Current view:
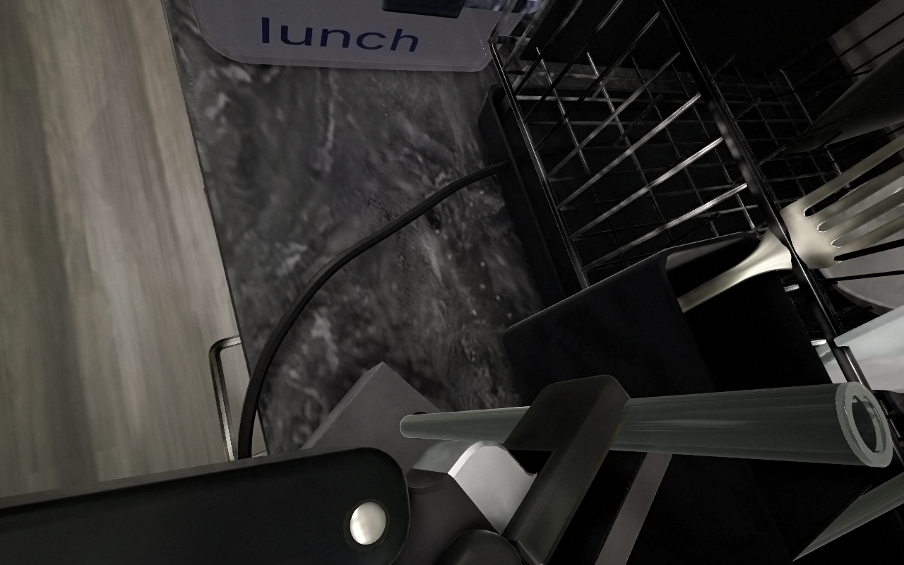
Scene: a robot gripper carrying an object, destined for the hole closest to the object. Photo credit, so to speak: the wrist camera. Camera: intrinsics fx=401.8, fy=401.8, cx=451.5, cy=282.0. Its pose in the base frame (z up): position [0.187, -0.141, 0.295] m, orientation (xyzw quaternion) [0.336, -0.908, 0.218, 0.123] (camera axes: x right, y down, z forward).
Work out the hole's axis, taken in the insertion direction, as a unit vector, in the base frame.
[0.00, 0.00, -1.00]
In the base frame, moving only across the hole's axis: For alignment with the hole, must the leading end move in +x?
no
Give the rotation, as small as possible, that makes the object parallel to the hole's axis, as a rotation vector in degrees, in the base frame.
[-3, 3, 0]
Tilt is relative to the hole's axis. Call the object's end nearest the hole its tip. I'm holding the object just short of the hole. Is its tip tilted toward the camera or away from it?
Toward the camera.
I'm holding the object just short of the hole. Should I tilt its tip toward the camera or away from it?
Away from the camera.
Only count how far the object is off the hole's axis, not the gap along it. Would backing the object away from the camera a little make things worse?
No
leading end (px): (409, 426)
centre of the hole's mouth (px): (420, 425)
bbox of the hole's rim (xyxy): [407, 411, 432, 439]
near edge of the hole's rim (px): (407, 425)
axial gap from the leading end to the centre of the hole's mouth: 2.2 mm
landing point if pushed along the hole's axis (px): (408, 426)
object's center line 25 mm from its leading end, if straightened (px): (427, 426)
